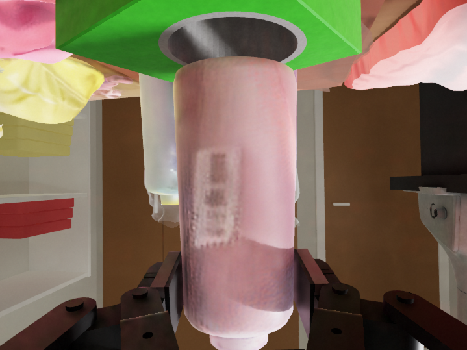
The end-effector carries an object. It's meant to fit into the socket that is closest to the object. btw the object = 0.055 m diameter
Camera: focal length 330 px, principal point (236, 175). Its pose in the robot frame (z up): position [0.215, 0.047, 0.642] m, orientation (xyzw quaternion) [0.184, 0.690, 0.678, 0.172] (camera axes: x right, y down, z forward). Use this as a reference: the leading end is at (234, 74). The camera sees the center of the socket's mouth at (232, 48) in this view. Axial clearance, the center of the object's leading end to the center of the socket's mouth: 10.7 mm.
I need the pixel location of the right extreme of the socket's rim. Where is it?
(296, 48)
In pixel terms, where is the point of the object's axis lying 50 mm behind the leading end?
(236, 185)
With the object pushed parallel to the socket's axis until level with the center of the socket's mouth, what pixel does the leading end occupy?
(234, 51)
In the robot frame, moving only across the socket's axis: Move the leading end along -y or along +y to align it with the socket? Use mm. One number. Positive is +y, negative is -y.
-3.0
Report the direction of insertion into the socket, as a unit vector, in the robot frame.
[0.00, 0.00, -1.00]
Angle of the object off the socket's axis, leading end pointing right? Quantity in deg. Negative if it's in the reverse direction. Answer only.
0
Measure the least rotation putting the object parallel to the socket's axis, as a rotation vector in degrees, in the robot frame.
[0, 0, 0]
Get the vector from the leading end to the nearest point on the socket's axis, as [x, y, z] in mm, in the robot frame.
[-0.9, -3.0, 0.0]
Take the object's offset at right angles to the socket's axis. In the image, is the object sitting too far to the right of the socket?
Yes
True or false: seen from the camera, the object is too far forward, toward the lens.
False
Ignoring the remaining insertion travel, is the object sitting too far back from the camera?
Yes.
